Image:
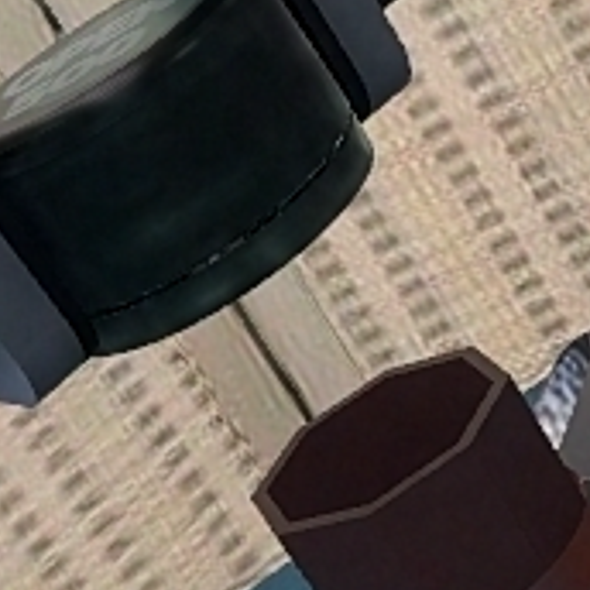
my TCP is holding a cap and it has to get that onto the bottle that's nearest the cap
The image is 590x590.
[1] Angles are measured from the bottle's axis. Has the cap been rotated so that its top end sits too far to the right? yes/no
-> no
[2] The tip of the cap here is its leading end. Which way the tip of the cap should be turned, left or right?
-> It should be turned to the left.
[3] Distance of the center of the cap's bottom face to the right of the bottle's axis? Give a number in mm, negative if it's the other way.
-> -2
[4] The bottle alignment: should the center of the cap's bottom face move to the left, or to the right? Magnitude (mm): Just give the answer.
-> 2 mm right
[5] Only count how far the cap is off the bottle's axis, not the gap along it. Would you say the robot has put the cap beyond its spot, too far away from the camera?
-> Yes
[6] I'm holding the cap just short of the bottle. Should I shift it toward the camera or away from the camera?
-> I should shift it toward the camera.
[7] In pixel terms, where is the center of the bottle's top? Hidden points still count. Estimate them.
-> (377, 437)
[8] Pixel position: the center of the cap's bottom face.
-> (221, 244)
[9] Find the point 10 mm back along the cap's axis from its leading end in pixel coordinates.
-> (152, 145)
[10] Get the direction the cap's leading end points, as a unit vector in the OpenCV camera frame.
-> [0.51, 0.78, 0.36]
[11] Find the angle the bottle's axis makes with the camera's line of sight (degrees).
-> 67
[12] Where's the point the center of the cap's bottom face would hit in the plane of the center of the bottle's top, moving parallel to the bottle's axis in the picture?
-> (343, 433)
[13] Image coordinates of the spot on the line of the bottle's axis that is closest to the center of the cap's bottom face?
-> (253, 244)
